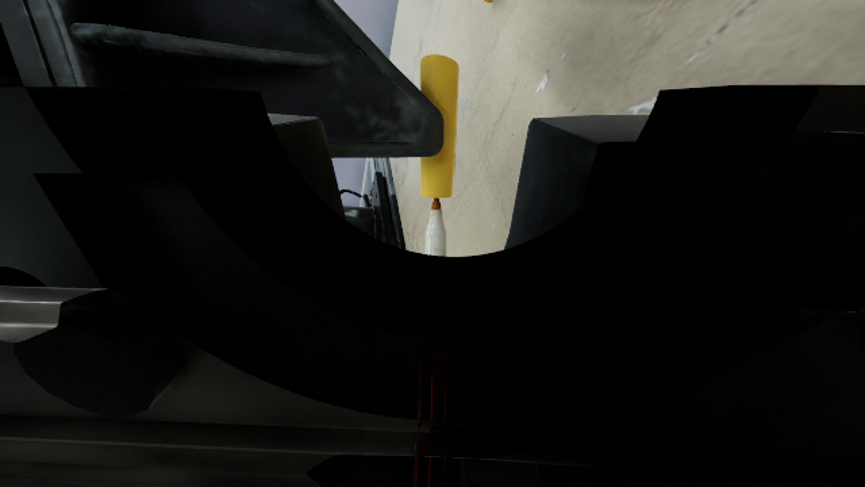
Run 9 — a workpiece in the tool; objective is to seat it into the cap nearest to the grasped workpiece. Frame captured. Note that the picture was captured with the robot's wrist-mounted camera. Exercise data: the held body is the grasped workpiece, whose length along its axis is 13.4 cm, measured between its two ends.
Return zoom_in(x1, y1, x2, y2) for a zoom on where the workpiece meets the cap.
zoom_in(360, 130, 500, 270)
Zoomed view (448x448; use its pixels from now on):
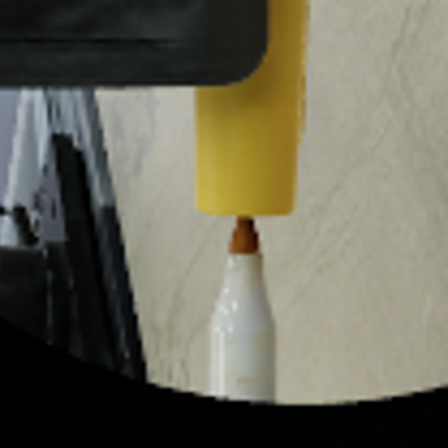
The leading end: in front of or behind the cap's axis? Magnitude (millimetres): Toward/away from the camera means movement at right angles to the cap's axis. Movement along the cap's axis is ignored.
Unclear from this view: somewhere between 6.0 mm in front and 8.0 mm behind. I'd look again from closer, or from another side.
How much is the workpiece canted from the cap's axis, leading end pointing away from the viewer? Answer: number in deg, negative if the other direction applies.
1
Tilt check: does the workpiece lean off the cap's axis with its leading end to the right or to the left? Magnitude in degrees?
1° left
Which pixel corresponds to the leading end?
(245, 211)
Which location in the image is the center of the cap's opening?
(245, 210)
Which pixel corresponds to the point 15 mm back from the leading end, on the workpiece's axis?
(243, 340)
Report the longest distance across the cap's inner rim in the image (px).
85
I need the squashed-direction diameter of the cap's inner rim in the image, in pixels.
12
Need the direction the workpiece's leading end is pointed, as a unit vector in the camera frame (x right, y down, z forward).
[0.01, -0.96, -0.28]
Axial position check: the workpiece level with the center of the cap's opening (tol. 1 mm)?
yes
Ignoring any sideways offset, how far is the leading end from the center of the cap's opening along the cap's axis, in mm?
0.6 mm
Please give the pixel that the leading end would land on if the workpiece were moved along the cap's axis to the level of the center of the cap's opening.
(245, 205)
